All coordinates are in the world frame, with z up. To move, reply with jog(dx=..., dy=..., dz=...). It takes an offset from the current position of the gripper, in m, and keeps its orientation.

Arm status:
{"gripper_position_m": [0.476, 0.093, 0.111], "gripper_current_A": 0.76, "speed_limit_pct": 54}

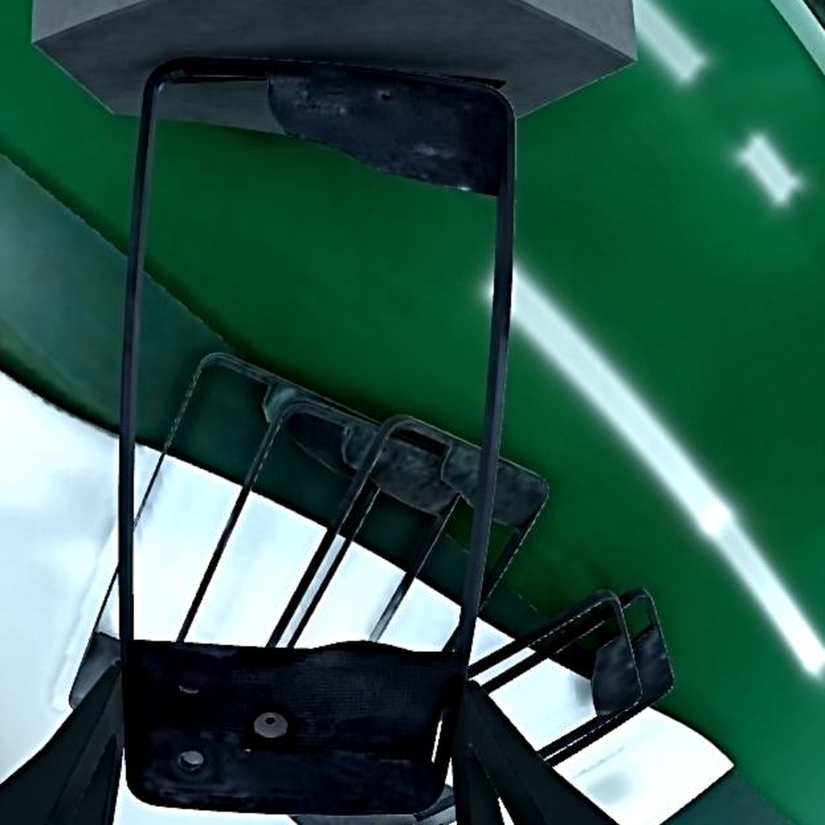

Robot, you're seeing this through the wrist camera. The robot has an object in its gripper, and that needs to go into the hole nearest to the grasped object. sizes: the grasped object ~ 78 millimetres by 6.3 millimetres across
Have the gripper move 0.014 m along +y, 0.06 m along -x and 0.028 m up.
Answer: jog(dx=-0.060, dy=0.014, dz=0.028)
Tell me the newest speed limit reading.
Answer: 54%
